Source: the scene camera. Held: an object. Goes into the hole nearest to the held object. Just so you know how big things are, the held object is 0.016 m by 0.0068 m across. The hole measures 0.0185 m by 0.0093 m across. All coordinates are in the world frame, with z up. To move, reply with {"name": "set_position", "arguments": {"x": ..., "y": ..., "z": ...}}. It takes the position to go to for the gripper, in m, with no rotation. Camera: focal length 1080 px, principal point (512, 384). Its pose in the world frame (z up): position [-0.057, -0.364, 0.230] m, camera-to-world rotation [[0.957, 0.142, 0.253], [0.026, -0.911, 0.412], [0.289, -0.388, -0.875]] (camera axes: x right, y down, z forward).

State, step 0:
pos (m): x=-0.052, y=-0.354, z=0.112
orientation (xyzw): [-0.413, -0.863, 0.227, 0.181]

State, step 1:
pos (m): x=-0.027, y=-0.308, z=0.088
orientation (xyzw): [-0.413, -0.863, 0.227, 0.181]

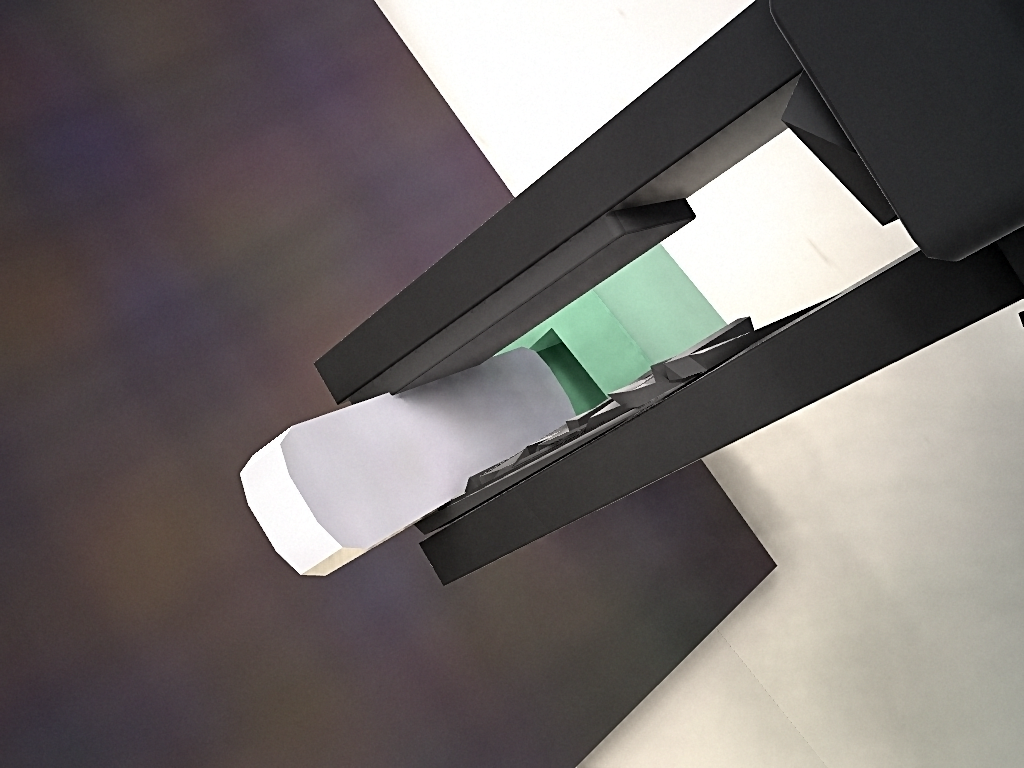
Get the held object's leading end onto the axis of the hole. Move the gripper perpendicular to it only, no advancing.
{"name": "set_position", "arguments": {"x": -0.027, "y": -0.308, "z": 0.088}}
